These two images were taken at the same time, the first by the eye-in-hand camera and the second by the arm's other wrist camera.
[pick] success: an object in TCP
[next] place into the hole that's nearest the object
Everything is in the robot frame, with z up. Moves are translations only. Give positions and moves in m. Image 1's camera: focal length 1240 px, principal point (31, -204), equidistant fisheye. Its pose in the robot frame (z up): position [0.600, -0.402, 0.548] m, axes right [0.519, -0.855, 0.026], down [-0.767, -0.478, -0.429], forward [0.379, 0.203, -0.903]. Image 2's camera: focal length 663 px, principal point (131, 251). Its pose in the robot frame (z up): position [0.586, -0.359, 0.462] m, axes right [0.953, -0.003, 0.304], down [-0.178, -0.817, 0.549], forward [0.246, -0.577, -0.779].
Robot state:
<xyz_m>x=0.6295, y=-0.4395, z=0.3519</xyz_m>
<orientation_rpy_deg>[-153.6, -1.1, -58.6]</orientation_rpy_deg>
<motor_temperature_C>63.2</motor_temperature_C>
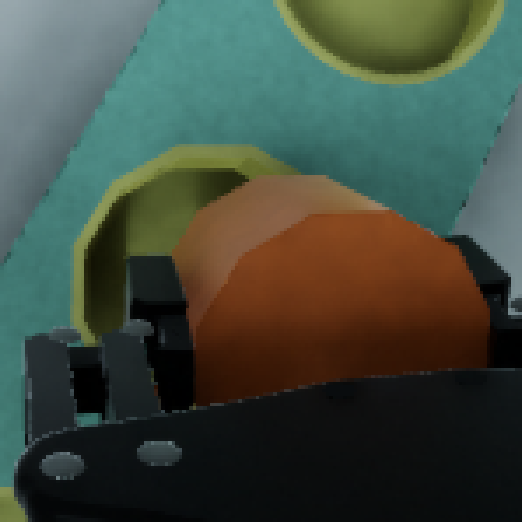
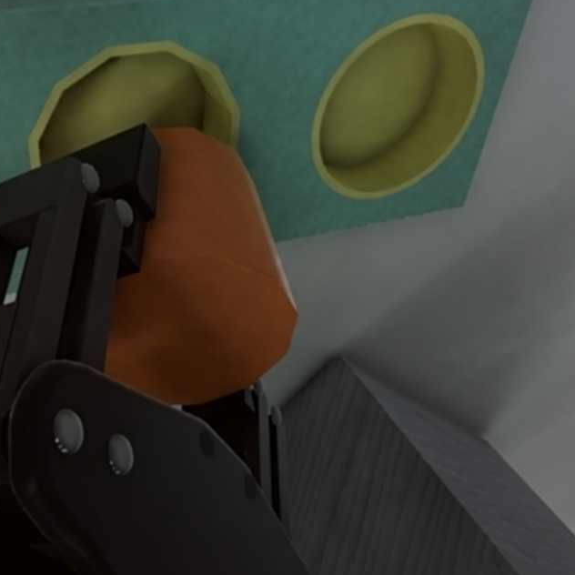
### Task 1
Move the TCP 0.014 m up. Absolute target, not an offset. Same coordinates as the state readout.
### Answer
x=0.6295, y=-0.4395, z=0.3659
